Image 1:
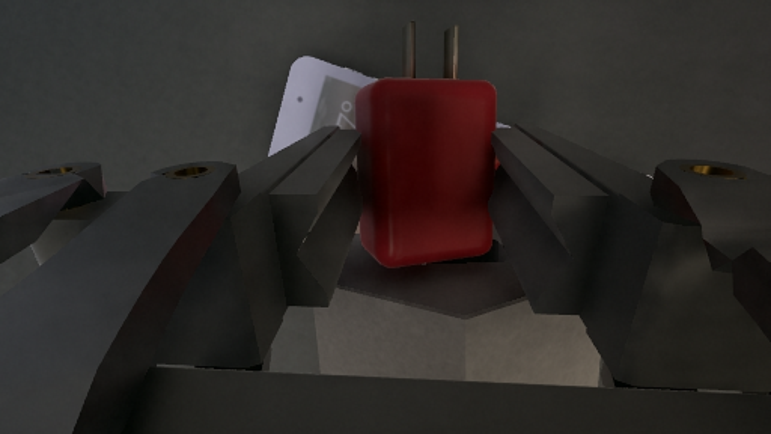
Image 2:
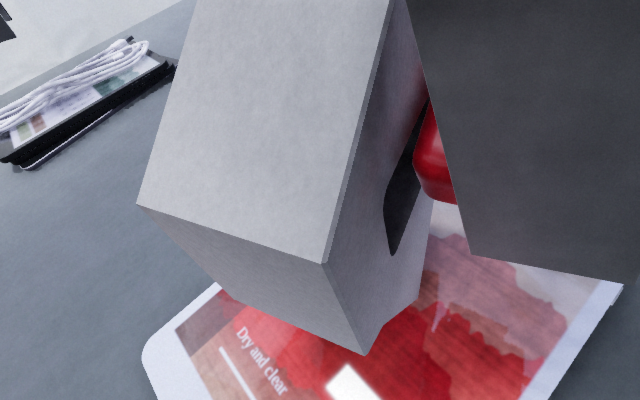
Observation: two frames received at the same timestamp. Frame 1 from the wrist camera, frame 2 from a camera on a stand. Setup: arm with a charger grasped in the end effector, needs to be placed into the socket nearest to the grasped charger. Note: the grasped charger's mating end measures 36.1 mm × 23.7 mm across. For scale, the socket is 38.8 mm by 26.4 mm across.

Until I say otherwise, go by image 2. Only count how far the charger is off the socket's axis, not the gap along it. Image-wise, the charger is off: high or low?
High

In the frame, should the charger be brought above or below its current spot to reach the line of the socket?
Below

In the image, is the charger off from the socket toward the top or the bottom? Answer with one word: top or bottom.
top

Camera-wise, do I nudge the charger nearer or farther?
farther

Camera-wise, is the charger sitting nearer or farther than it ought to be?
nearer
